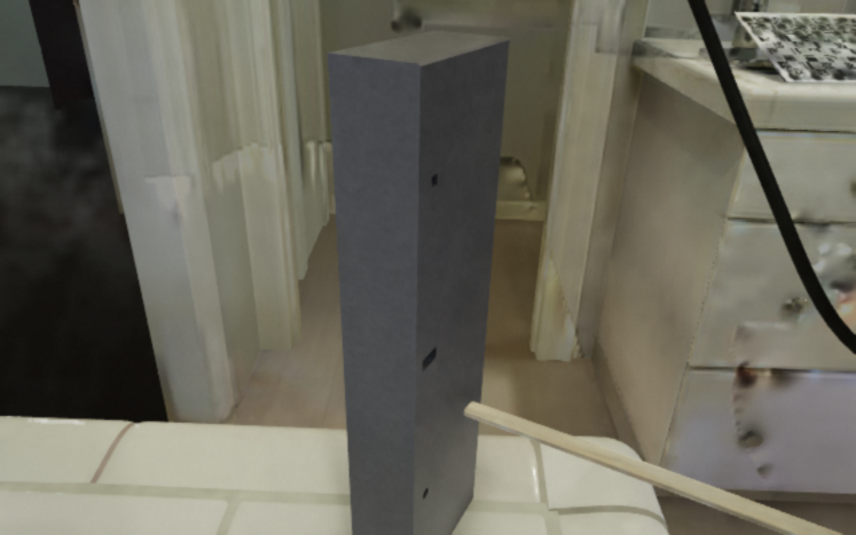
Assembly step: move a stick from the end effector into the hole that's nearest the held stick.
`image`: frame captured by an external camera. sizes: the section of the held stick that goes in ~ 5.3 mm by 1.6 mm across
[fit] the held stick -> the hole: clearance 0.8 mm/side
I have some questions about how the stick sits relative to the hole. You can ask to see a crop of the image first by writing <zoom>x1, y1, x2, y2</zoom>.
<zoom>390, 290, 590, 490</zoom>
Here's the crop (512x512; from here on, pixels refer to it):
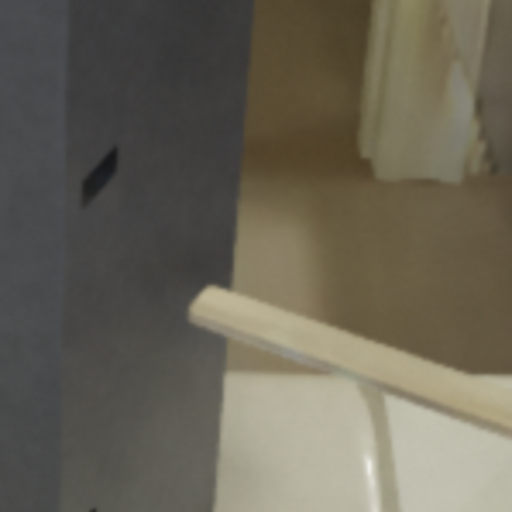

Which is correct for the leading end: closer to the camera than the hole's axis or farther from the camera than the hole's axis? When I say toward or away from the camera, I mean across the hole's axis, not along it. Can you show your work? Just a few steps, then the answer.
Leading end at (197, 302), hole at (99, 177)
Gap along the axis ≈ 10.9 mm
Pushed straight in, it lands at (91, 263)
Its miss has a component of 20.1 px farther from the camera
Scale that way ≈ 3.97 px/mm
Offset = 20.1 / 3.97 = 5.1 mm
=> farther

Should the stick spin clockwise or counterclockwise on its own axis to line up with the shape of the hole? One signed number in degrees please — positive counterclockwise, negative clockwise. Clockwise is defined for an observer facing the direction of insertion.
7

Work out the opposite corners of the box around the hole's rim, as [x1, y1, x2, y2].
[80, 146, 117, 209]

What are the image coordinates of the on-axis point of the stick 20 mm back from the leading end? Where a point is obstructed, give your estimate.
(409, 384)

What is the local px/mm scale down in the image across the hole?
11.1

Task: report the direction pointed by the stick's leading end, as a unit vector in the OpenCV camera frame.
[-0.87, -0.25, 0.41]

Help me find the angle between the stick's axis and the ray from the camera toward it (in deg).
73°

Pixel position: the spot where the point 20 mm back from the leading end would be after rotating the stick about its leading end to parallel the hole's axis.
(410, 380)
